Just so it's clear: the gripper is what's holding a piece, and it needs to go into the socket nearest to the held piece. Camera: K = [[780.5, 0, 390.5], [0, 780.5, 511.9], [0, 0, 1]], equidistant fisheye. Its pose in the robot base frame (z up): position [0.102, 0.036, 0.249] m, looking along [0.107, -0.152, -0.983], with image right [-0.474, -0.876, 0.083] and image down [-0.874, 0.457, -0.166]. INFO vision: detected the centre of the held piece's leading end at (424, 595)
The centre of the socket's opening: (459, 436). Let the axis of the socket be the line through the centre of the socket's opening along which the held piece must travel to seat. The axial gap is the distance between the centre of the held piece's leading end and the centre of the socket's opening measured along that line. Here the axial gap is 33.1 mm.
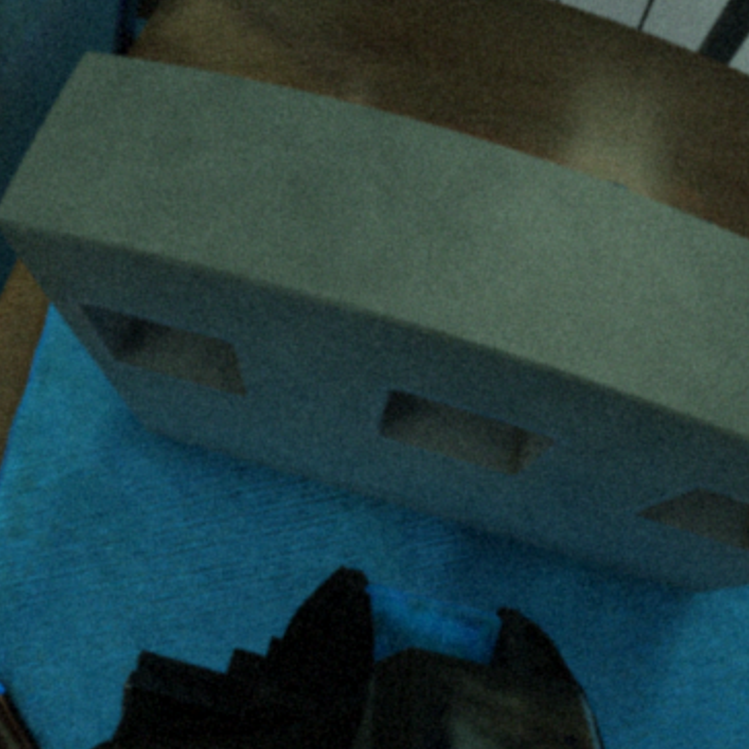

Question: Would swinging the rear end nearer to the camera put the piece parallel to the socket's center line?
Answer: Yes
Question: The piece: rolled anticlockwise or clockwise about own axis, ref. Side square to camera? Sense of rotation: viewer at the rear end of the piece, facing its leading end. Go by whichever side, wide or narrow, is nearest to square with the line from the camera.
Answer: Clockwise
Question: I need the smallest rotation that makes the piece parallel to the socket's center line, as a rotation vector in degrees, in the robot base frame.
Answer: [4, 4, -1]
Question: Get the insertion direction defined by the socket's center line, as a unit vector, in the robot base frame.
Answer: [0.72, -0.69, 0.00]
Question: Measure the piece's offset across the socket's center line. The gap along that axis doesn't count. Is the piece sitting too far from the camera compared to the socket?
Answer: Yes
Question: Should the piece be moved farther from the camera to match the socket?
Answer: No
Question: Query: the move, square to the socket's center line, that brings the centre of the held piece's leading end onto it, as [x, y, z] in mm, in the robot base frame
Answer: [1.7, 1.8, 7.5]
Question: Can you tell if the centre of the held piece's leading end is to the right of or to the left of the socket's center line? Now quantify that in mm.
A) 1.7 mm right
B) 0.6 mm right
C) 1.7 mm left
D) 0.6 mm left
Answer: A
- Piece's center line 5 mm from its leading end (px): (418, 618)
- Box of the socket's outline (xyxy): [375, 387, 559, 476]
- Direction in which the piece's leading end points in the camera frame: [0.26, -0.96, 0.08]
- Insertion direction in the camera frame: [0.27, -0.95, 0.18]
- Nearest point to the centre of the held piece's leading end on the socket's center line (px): (417, 590)
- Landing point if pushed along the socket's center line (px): (464, 449)
